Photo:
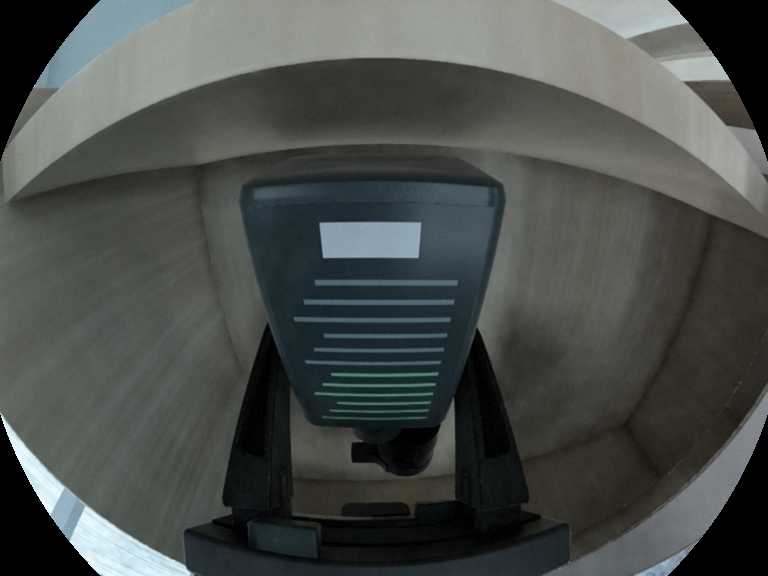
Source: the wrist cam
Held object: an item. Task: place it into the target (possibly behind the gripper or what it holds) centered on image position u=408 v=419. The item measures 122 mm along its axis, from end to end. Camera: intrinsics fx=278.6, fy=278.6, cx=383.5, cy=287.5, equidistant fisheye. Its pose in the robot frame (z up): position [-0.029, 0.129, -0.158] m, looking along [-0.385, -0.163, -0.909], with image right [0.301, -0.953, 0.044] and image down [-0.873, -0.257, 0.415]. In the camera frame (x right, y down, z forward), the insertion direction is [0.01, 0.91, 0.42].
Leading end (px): (375, 417)
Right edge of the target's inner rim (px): (437, 418)
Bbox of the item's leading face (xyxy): [346, 394, 405, 443]
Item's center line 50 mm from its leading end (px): (374, 356)
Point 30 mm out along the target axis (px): (410, 380)
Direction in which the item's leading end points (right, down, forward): [-0.01, 0.82, 0.57]
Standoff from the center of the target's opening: 5.2 mm
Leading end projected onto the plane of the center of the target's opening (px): (376, 423)
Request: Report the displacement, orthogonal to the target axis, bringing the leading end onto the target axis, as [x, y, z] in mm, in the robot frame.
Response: [5.4, -16.5, -2.1]
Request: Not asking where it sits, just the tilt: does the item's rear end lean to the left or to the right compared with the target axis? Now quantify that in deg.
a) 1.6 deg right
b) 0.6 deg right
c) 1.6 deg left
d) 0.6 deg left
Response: a
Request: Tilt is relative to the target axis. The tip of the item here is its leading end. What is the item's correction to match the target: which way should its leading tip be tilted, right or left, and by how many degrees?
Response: Right, 1.6 degrees
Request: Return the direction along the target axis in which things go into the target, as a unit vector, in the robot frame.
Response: [-0.95, -0.31, 0.00]
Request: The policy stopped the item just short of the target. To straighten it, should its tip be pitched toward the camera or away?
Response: Its tip should be pitched toward the camera.
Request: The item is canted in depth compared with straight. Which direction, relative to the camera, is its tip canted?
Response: Away from the camera
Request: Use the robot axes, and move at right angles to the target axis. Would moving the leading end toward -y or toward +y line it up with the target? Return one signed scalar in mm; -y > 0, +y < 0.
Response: 16.5
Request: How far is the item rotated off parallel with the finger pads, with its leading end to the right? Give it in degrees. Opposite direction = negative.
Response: 0.9
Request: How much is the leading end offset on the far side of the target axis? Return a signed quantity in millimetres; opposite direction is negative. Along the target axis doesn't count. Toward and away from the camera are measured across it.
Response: -3.4
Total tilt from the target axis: 10.1 deg
